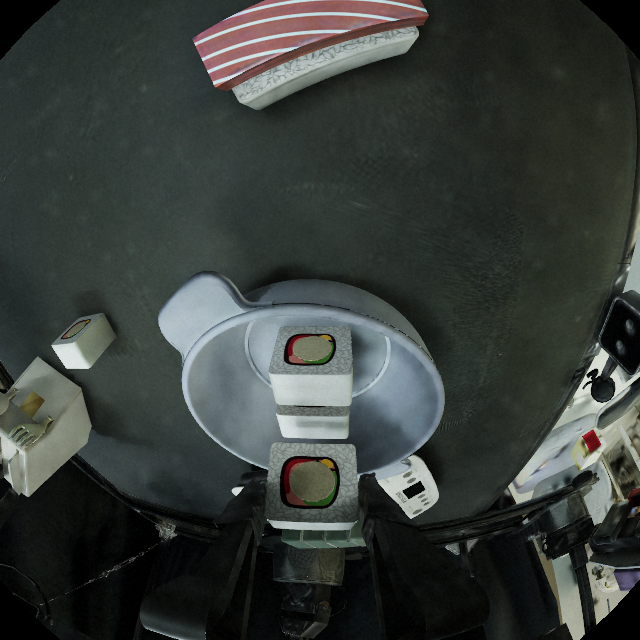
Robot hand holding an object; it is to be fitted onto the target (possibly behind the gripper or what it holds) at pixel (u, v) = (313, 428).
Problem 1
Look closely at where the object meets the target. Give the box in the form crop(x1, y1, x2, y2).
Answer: crop(210, 340, 430, 560)
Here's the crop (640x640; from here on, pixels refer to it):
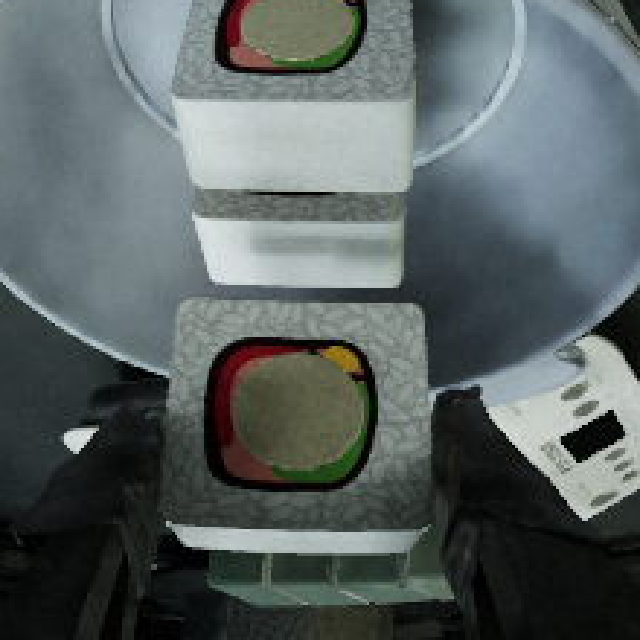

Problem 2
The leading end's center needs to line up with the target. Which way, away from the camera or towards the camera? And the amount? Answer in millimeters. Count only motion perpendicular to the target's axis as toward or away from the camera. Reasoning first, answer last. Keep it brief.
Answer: Leading end at (301, 213), target at (301, 257)
Gap along the axis ≈ 2.1 mm
Pushed straight on, it lands at (302, 204)
Its miss has a component of 52.5 px towards the camera
Scale that way ≈ 3.33 px/mm
Offset = 52.5 / 3.33 = 15.8 mm
Answer: Away, 15.8 mm

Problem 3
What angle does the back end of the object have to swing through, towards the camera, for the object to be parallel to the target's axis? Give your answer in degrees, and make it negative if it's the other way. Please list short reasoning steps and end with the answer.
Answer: If it were straight, the object would be seen about 53° from end-on
It's seen about 58° from end-on
Its back end leans 58 - 53 = 5° away from the camera, so its leading end points towards the camera
Answer: 5

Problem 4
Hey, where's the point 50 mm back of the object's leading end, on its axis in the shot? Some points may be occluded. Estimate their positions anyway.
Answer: (292, 512)

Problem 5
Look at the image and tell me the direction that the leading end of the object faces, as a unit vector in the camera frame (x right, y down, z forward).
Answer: [0.01, -0.63, 0.78]
